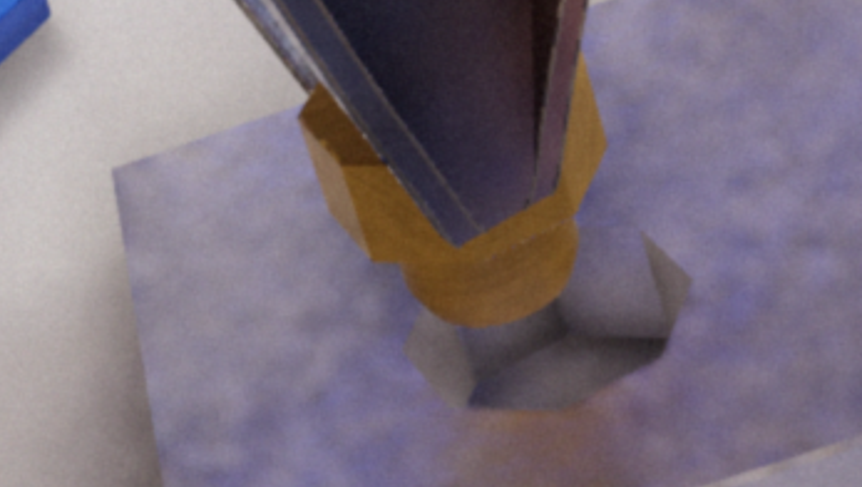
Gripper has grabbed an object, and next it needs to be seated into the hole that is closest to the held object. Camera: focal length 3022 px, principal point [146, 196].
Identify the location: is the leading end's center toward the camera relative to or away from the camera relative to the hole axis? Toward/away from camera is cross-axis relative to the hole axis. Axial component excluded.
Away
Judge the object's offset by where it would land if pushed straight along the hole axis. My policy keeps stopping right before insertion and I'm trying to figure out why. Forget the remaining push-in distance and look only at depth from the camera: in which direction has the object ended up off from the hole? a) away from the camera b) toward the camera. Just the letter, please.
a
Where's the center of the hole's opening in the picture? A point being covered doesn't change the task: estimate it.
[545, 315]
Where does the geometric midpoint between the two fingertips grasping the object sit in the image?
[444, 148]
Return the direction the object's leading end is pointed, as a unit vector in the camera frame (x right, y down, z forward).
[0.30, 0.79, 0.54]
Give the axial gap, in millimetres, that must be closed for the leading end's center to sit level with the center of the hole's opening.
0 mm
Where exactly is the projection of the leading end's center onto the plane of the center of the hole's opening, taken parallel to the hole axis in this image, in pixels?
[499, 282]
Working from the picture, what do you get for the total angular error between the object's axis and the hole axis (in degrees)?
1
